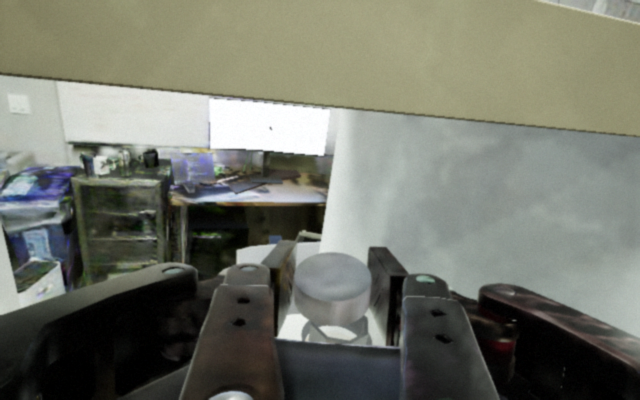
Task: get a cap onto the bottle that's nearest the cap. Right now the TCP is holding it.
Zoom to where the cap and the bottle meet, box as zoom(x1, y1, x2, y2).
zoom(260, 260, 400, 400)
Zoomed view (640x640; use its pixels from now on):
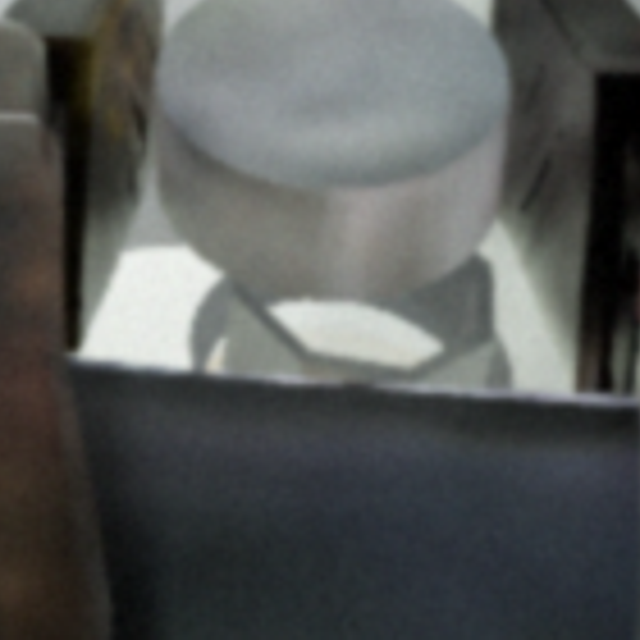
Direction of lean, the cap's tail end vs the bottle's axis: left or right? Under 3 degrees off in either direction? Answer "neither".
Left
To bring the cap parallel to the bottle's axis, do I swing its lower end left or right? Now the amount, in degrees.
6 degrees left
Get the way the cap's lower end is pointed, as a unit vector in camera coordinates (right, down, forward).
[-0.01, 0.90, 0.44]
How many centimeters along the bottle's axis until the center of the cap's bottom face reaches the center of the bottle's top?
0.79 cm
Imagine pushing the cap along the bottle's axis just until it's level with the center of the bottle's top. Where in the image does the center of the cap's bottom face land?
(315, 252)
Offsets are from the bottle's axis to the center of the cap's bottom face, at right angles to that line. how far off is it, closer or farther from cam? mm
farther, 1.9 mm
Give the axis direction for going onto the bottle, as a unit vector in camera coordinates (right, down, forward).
[-0.13, 0.92, 0.37]
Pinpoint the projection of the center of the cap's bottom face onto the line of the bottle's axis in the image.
(380, 199)
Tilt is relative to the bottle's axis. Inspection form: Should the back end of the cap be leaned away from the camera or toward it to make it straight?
The back end should be leaned 6° away from the camera.
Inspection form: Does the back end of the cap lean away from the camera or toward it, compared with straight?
The back end leans 6° toward the camera.
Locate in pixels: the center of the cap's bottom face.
(328, 174)
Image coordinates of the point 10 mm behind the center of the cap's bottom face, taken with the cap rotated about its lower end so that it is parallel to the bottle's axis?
(346, 69)
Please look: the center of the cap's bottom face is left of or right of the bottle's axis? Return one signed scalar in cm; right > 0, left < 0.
-0.44
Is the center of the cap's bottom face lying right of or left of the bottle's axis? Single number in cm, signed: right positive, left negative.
-0.44
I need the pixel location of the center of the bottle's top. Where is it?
(365, 278)
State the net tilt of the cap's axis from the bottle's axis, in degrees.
8
